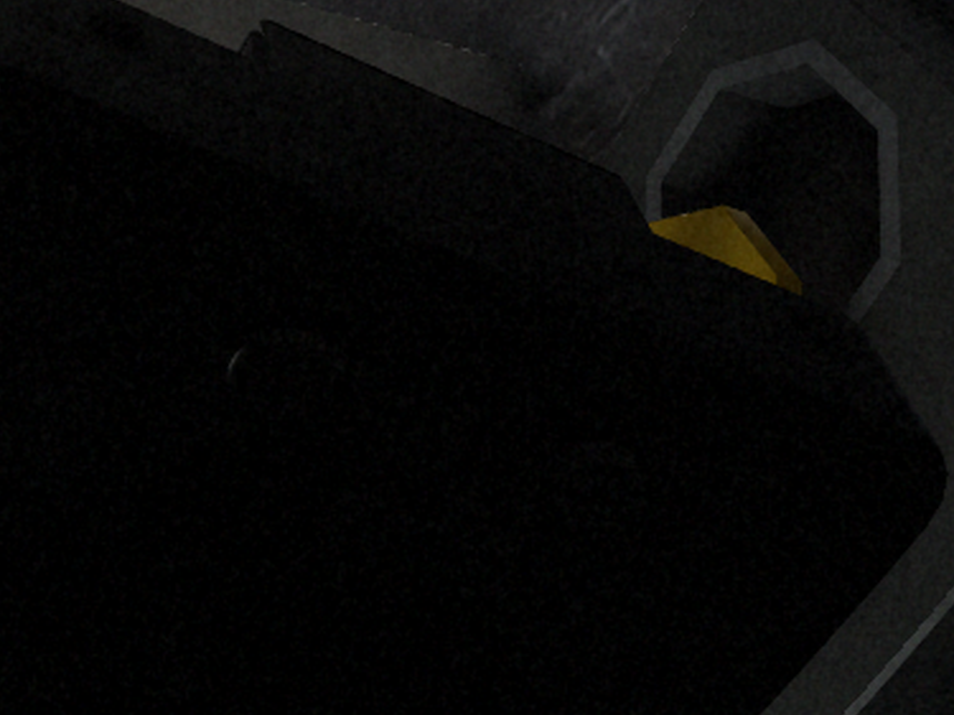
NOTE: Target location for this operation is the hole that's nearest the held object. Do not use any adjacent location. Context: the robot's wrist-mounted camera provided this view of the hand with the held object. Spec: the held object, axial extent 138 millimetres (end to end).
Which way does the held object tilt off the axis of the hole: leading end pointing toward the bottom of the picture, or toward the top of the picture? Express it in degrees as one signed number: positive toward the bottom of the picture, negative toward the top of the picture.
5
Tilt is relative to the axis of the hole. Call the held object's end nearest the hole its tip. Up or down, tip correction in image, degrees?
Up 5°
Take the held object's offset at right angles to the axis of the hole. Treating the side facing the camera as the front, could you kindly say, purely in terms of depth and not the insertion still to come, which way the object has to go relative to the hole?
Toward the front
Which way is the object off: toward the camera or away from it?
Away from the camera, 2 mm.
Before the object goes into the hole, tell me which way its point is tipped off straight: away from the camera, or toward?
Toward
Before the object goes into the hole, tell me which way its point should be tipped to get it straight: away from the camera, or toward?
Away
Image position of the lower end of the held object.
(693, 360)
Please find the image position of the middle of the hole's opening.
(763, 217)
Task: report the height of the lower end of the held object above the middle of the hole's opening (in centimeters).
0.6
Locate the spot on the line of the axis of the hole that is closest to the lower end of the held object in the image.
(734, 210)
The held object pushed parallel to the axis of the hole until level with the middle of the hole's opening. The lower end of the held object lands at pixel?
(723, 364)
